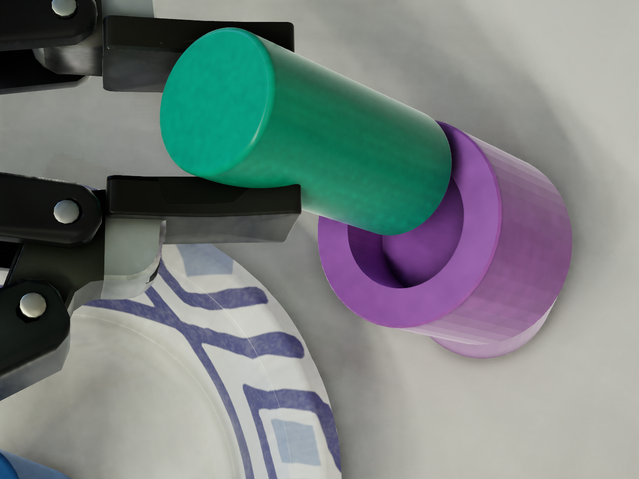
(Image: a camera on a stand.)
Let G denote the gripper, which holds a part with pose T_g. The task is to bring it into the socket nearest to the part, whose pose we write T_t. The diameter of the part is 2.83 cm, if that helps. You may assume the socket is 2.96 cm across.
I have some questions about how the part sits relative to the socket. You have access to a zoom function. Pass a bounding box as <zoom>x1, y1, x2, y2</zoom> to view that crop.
<zoom>160, 0, 540, 380</zoom>
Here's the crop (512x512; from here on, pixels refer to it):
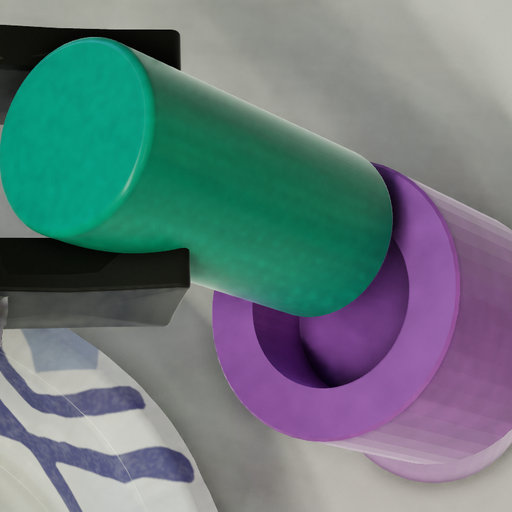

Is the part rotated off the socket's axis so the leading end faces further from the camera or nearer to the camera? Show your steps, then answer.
If it were straight, the part would be seen about 33° from end-on
It's seen about 37° from end-on
Its tail end leans 37 - 33 = 4° further from the camera, so its leading end points nearer to the camera
Answer: Nearer

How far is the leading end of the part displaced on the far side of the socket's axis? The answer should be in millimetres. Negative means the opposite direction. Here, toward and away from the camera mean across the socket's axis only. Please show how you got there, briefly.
Leading end at [321, 232], socket at [328, 298]
Gap along the axis ≈ 3.6 mm
Pushed straight in, it lands at [332, 237]
Its miss has a component of 18.0 px further from the camera
Scale that way ≈ 5.14 px/mm
Offset = 18.0 / 5.14 = 3.5 mm
Answer: 3.5

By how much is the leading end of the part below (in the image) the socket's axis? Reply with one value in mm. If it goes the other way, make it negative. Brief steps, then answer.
Leading end at [321, 232], socket at [328, 298]
Gap along the axis ≈ 3.6 mm
Pushed straight in, it lands at [332, 237]
Its miss has a component of 58.7 px toward the top of the picture
Scale that way ≈ 6.1 px/mm
Offset = 58.7 / 6.1 = 9.6 mm
Answer: -9.6

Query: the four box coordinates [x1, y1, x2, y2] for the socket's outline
[252, 210, 409, 387]

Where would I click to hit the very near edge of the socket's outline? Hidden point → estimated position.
[402, 327]

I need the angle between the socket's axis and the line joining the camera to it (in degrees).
32

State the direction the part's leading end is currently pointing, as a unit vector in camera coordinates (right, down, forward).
[0.61, 0.18, 0.77]

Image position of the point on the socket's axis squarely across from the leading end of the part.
[317, 294]

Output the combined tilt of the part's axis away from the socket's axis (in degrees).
4
